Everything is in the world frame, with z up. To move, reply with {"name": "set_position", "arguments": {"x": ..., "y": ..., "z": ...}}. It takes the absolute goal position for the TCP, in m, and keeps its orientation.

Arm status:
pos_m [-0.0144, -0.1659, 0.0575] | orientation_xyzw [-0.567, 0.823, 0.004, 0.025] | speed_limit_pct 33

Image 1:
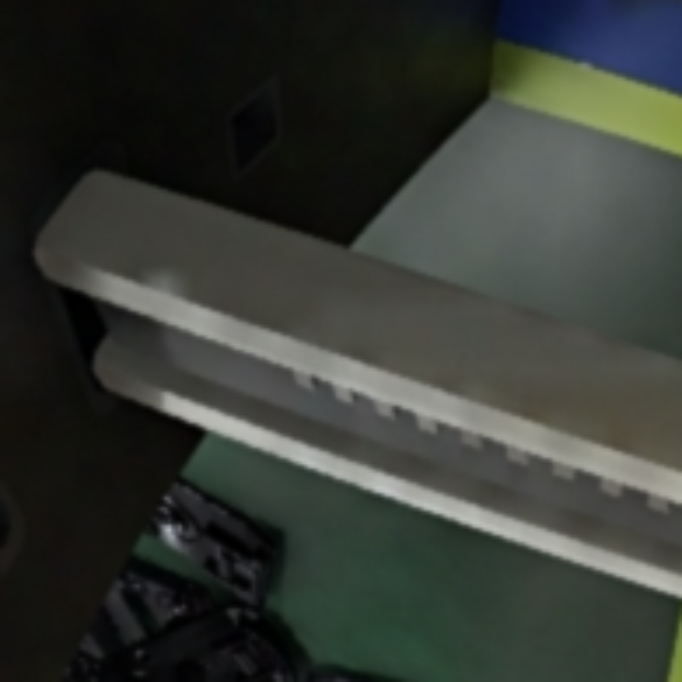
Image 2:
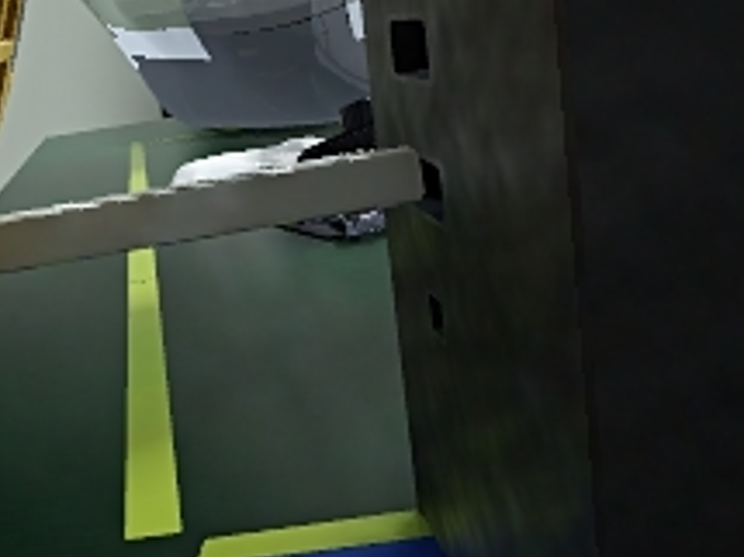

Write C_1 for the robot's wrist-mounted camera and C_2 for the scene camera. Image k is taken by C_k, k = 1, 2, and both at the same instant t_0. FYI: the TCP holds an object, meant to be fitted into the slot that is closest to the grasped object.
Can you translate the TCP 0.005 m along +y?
{"name": "set_position", "arguments": {"x": -0.0144, "y": -0.1609, "z": 0.0575}}
